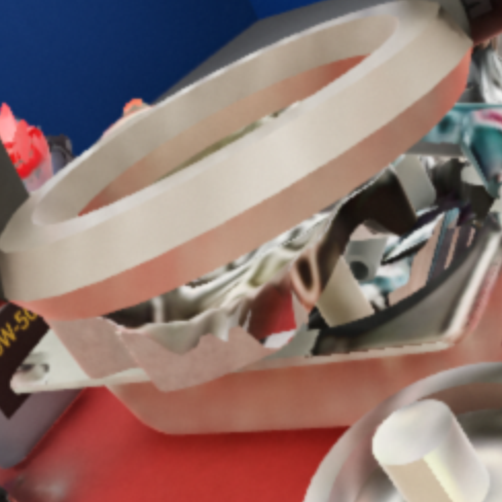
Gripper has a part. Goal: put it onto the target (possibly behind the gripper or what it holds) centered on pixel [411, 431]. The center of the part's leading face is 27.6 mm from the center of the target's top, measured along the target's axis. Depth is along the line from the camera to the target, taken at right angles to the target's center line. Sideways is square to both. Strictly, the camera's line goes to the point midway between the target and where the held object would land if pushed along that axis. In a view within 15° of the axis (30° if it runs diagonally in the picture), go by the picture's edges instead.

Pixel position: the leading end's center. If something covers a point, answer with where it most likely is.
[241, 171]

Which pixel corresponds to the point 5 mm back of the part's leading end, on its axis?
[212, 115]

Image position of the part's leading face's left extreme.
[27, 299]

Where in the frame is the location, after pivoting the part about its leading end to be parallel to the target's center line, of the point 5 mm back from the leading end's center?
[211, 117]

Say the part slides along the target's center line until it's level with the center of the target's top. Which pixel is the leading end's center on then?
[393, 421]

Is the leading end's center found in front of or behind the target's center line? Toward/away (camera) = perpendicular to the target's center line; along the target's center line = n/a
Behind

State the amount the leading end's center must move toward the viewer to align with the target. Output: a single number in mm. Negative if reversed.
2.8

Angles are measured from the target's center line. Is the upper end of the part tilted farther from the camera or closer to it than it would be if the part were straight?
farther

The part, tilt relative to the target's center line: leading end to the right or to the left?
Left

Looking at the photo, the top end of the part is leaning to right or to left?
right

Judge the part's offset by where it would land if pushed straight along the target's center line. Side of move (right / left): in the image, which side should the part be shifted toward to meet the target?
Right

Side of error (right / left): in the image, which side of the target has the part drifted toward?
Left
